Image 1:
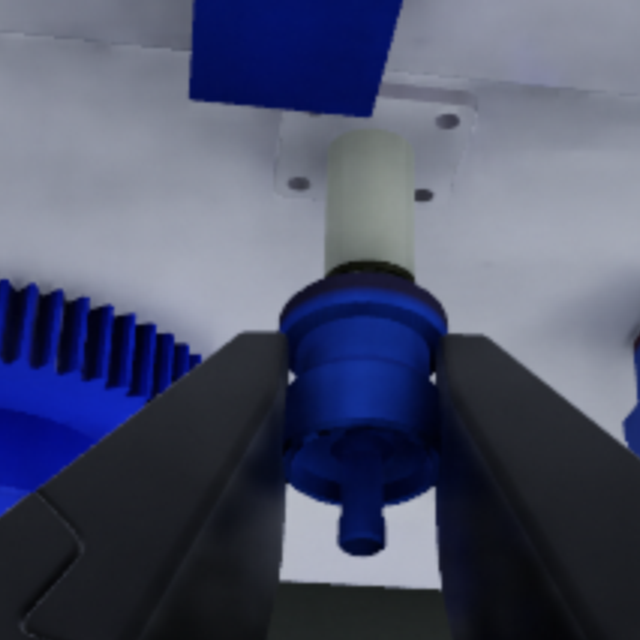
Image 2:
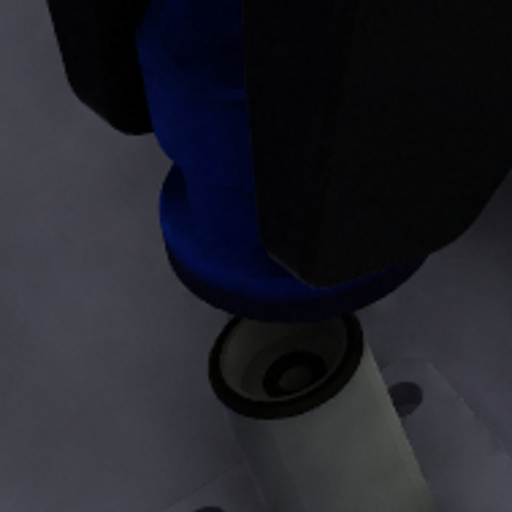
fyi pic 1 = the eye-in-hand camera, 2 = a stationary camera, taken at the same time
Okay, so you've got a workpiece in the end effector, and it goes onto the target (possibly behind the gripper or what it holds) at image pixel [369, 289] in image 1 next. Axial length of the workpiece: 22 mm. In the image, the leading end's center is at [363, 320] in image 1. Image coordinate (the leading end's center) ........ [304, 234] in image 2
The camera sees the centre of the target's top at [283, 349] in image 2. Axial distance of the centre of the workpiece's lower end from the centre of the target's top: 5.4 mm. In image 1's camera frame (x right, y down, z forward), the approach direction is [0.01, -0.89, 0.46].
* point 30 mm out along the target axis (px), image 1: [368, 611]
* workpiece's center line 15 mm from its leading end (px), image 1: [361, 467]
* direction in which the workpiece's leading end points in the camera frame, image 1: [0.02, -0.79, 0.61]
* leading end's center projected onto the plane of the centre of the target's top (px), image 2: [332, 300]
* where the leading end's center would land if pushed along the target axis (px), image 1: [363, 267]
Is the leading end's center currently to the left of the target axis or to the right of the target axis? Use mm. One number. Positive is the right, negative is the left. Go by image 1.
-1
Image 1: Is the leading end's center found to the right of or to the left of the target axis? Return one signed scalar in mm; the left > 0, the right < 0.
1
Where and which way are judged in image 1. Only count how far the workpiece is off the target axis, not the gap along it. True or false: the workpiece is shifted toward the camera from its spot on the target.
True
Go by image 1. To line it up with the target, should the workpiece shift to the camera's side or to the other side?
the other side
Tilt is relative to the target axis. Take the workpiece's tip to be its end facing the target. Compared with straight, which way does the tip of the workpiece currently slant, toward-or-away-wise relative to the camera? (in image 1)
Away from the camera
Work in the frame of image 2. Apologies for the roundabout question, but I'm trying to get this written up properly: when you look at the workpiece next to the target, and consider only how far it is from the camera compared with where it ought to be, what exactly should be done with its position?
Move it closer to the camera
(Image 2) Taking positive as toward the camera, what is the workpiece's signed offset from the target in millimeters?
-2 mm
